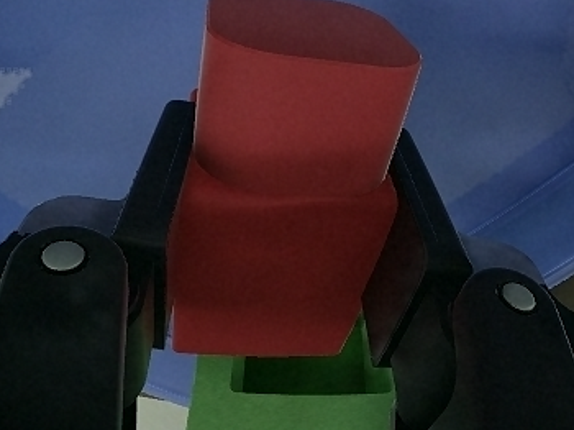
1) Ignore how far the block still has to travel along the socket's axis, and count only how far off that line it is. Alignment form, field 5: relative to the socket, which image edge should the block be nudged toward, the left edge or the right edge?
Right edge
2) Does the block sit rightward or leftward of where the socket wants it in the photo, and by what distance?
Leftward, 12.7 mm
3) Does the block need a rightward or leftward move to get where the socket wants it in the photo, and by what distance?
Rightward, 12.7 mm
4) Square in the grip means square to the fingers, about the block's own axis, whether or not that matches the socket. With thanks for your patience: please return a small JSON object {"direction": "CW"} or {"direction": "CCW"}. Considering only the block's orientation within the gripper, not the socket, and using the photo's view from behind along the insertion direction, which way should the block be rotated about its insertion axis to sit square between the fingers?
{"direction": "CW"}
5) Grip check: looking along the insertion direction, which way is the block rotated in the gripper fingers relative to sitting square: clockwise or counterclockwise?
Counterclockwise
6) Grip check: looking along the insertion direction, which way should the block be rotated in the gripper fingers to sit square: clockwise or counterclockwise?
Clockwise
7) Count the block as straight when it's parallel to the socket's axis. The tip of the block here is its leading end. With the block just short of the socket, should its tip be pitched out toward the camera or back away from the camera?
Back away from the camera
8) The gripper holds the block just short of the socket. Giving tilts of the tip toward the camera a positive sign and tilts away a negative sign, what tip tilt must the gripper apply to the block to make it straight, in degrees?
-8°
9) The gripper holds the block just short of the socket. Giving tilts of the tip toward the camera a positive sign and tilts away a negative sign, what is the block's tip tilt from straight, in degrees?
+8°
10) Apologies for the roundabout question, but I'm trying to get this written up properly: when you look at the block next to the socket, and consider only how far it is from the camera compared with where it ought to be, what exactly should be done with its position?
Move it closer to the camera
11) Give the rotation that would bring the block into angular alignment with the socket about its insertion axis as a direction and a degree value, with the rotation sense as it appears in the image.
clockwise 8 deg
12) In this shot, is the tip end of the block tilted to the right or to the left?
It's tilted to the left.
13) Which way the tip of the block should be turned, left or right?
It should be turned to the right.
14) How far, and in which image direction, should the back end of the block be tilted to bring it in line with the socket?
9° to the left
